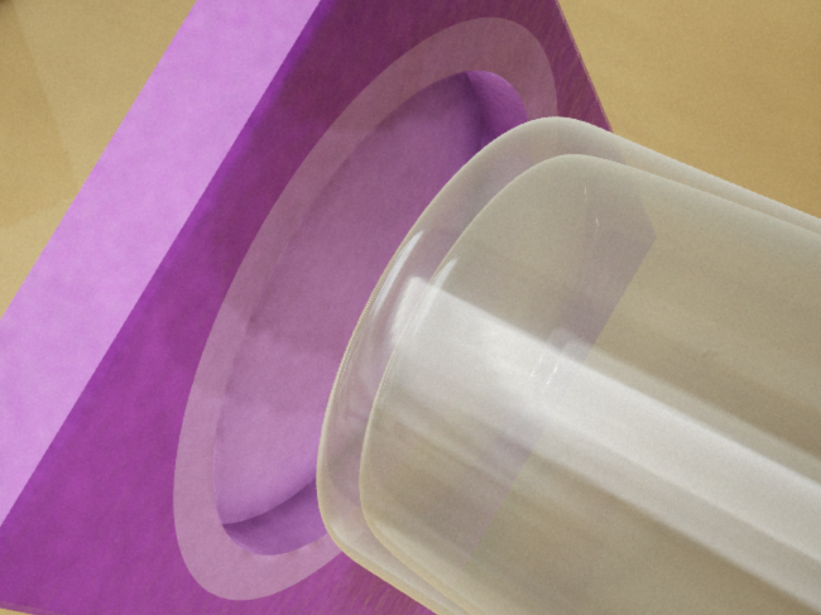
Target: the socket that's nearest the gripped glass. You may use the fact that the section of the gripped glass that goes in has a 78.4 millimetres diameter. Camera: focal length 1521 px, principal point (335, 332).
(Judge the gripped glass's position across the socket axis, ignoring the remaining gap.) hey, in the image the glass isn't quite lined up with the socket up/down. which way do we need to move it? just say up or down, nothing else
down
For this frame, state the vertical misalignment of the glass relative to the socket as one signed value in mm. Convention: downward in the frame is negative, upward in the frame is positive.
+3.3 mm
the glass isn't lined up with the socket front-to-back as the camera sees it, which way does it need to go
forward, toward the camera
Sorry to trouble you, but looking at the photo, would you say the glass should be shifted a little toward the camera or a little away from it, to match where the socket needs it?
toward
